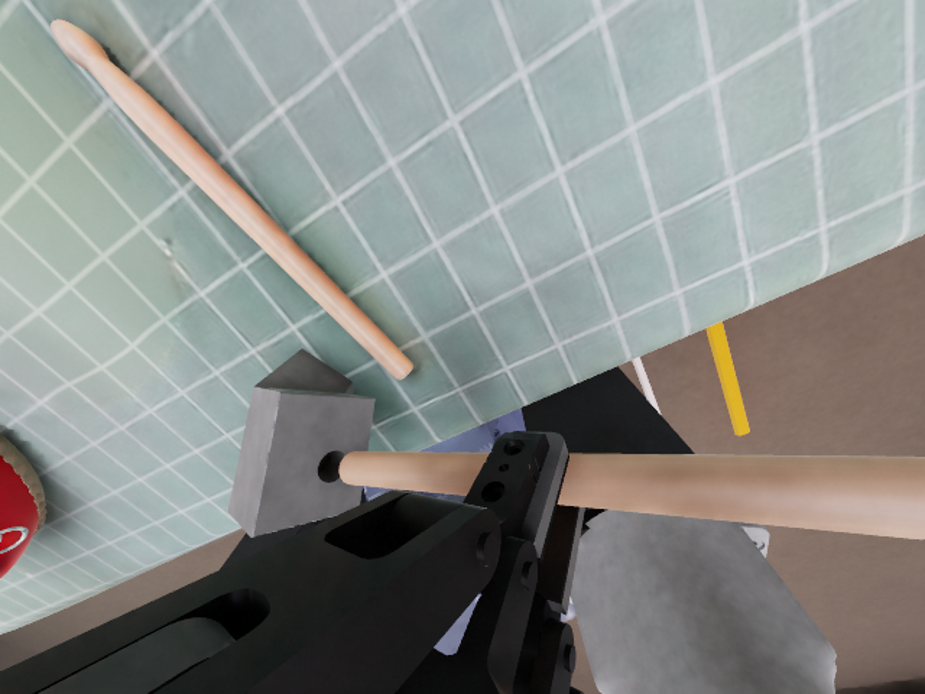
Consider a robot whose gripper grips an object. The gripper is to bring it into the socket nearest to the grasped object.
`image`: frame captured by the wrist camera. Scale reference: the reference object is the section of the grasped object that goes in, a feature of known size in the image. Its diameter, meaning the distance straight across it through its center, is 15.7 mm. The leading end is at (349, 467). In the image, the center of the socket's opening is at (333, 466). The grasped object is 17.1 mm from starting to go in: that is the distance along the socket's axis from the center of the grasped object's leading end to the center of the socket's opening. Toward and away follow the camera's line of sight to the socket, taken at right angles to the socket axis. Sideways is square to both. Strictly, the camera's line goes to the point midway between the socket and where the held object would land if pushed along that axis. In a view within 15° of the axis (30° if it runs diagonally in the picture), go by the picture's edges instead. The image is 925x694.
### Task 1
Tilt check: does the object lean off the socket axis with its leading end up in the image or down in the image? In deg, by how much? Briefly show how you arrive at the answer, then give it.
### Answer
Leading end at (349, 467)
50 mm back along its center line: (425, 471)
If it were straight, that would be at (415, 495)
The difference has a component of 26.4 px up in the image
At about 2.63 px/mm, that's 26.4 / 2.63 = 10.0 mm
Its tail end leans asin(10.0 / 50) = 12° that way, so its leading end points down in the image
Answer: down, 12°
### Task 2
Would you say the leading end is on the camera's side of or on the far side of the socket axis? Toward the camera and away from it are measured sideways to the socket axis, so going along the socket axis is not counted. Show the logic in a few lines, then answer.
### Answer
Leading end at (349, 467), socket at (333, 466)
Gap along the axis ≈ 17.1 mm
Pushed straight in, it lands at (332, 460)
Its miss has a component of 3.5 px towards the camera
Scale that way ≈ 1.56 px/mm
Offset = 3.5 / 1.56 = 2.2 mm
Answer: camera's side
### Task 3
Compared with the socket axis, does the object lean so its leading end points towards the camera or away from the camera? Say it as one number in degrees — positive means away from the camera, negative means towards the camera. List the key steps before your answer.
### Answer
Leading end at (349, 467)
50 mm back along its center line: (425, 471)
If it were straight, that would be at (415, 495)
The difference has a component of 1.0 px away from the camera
At about 1.61 px/mm, that's 1.0 / 1.61 = 0.6 mm
Its tail end leans asin(0.6 / 50) = 1° that way, so its leading end points towards the camera
Answer: -1
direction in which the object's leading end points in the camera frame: [-0.84, 0.17, 0.51]
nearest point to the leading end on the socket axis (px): (349, 474)
